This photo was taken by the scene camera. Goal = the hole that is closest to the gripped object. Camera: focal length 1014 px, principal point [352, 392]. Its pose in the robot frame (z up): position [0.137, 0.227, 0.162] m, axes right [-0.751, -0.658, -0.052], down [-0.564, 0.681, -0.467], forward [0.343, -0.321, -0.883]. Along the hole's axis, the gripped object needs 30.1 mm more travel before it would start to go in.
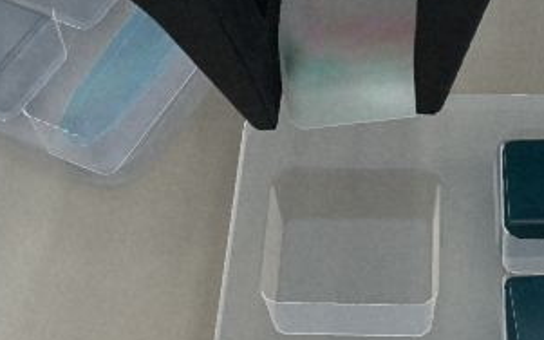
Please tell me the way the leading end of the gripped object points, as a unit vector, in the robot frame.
[-0.01, 0.01, -1.00]
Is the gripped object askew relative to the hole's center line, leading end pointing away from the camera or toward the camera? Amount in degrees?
Toward, 1 degree
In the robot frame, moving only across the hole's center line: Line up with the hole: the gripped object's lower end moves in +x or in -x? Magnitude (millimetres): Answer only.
-x, 0.8 mm
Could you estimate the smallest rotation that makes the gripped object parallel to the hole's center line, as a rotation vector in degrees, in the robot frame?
[0, -1, 0]
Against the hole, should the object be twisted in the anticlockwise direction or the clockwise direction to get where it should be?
clockwise
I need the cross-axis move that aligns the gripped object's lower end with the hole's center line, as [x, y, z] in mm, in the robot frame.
[-0.8, 4.9, 0.0]
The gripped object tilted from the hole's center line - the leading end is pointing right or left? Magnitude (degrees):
0 degrees
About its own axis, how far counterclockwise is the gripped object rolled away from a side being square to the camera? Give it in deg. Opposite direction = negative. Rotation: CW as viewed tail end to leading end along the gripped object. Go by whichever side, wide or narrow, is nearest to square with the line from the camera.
3
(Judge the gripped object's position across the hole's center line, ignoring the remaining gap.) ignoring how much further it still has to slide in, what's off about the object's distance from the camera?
it's too far
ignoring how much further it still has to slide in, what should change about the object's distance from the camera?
make it closer
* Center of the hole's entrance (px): [351, 233]
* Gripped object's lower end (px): [358, 80]
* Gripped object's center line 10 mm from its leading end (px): [354, 23]
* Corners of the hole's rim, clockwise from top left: [272, 168], [441, 170], [438, 304], [256, 300]
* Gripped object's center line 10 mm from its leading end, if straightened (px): [355, 24]
